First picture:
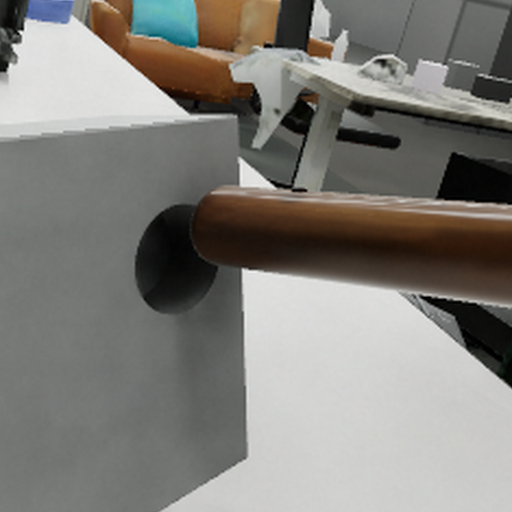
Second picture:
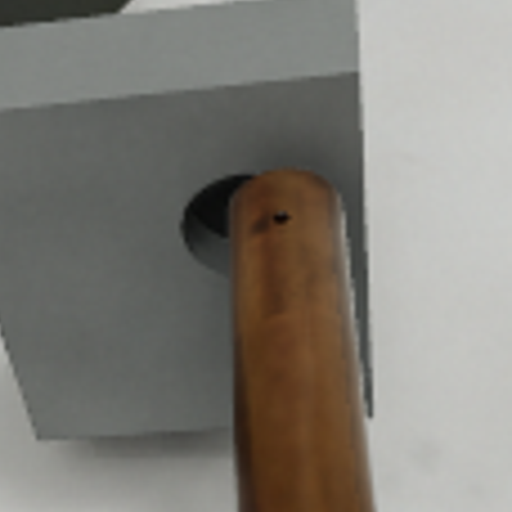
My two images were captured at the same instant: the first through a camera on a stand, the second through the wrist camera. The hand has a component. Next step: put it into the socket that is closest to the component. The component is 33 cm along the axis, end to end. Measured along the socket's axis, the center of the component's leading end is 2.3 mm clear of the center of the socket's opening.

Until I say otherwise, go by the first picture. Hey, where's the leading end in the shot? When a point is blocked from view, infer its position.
[211, 223]
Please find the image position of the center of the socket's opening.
[180, 258]
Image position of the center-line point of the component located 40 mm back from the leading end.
[480, 253]
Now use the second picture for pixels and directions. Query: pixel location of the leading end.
[284, 202]
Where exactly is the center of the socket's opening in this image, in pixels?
[251, 229]
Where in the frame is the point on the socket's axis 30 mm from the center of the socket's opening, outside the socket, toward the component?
[242, 349]
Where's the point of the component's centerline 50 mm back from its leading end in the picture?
[299, 424]
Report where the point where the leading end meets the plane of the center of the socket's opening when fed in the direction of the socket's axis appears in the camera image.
[284, 194]
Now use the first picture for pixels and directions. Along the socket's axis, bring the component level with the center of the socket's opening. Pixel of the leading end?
[200, 222]
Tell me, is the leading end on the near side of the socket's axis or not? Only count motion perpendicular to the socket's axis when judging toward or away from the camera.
No
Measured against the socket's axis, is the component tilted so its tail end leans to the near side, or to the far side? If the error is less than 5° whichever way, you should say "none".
none
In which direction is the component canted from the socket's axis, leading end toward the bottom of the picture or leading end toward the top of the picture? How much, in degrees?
Down, 1°
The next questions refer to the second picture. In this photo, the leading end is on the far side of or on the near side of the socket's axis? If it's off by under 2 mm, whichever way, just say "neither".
Near side
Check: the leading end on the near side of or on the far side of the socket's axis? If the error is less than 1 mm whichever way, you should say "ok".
Near side
